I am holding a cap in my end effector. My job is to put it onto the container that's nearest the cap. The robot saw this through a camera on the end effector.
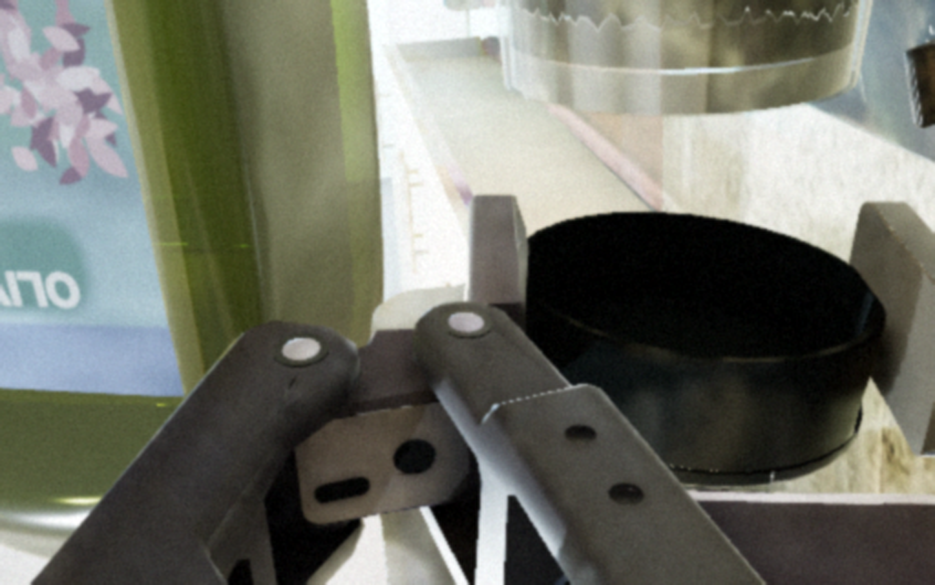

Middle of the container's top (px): (676, 77)
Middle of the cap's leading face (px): (693, 275)
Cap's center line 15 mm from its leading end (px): (679, 364)
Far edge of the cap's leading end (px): (693, 213)
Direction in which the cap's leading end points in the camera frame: [0.05, -0.91, -0.42]
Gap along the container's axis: 29 mm
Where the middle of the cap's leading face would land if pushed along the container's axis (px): (698, 81)
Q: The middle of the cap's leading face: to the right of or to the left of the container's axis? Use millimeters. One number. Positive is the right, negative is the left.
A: +3
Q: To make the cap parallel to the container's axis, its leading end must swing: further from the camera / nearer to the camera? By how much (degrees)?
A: Further, 1°
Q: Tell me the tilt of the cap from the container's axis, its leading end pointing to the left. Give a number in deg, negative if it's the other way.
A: -7
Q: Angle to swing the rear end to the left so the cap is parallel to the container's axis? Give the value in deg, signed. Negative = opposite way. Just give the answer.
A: -7
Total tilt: 7°
